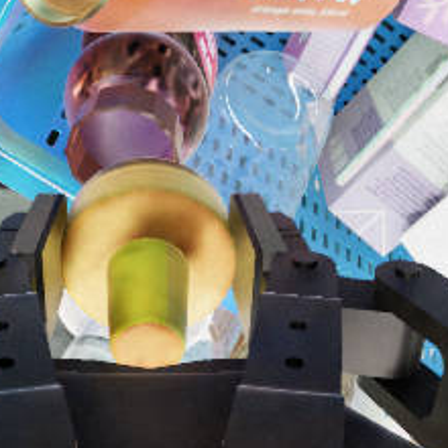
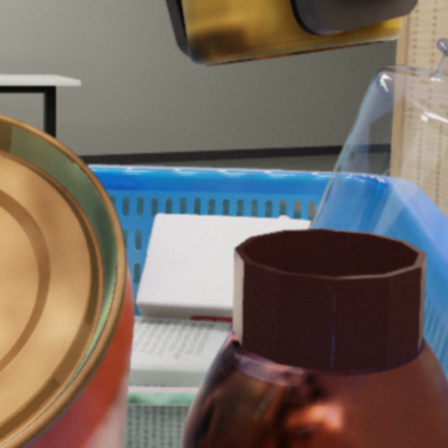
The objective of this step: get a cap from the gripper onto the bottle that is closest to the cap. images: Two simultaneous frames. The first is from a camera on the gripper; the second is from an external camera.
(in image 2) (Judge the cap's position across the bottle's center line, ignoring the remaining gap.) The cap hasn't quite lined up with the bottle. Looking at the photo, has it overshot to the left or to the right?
It has overshot to the left.
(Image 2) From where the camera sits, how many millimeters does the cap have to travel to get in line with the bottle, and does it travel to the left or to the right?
7.2 mm, to the right
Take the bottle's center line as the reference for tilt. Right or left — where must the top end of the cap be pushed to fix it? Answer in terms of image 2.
It must be pushed to the right.
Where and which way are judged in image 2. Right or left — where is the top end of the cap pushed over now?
It is pushed over to the left.
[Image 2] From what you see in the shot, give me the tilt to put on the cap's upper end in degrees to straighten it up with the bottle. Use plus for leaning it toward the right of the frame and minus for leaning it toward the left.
9.2°
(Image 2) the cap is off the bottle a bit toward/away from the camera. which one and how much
away, 9.5 mm
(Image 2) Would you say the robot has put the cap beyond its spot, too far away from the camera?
Yes
